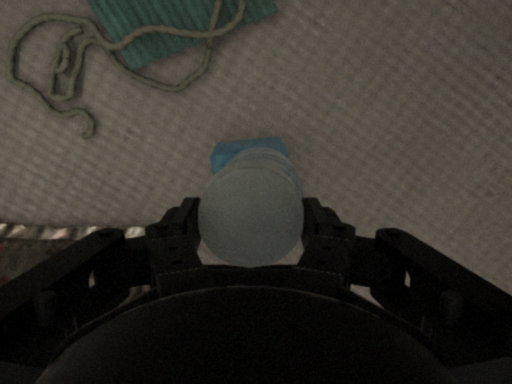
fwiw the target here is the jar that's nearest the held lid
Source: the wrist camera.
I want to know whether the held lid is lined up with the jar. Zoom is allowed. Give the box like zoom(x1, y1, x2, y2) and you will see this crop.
zoom(140, 90, 350, 300)
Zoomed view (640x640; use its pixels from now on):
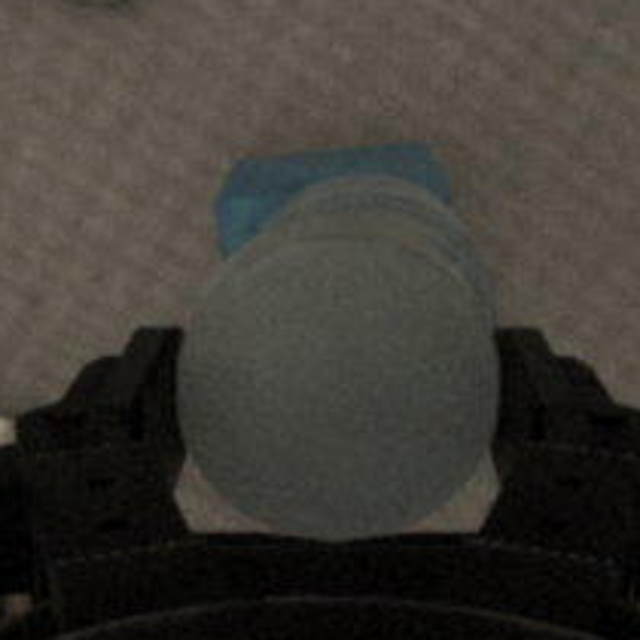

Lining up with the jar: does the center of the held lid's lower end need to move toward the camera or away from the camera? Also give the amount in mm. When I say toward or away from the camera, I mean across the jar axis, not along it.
away, 2.5 mm

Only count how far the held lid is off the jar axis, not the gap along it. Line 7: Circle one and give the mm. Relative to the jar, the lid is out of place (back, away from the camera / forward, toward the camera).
Forward, toward the camera, 2.5 mm
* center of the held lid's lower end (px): (337, 358)
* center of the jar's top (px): (369, 347)
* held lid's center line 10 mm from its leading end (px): (338, 378)
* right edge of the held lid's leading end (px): (487, 347)
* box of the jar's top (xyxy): [244, 226, 493, 461]
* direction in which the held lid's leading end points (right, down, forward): [-0.02, -0.28, 0.96]
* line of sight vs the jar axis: 18°
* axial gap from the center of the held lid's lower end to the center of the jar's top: 12.3 mm
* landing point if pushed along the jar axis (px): (337, 336)
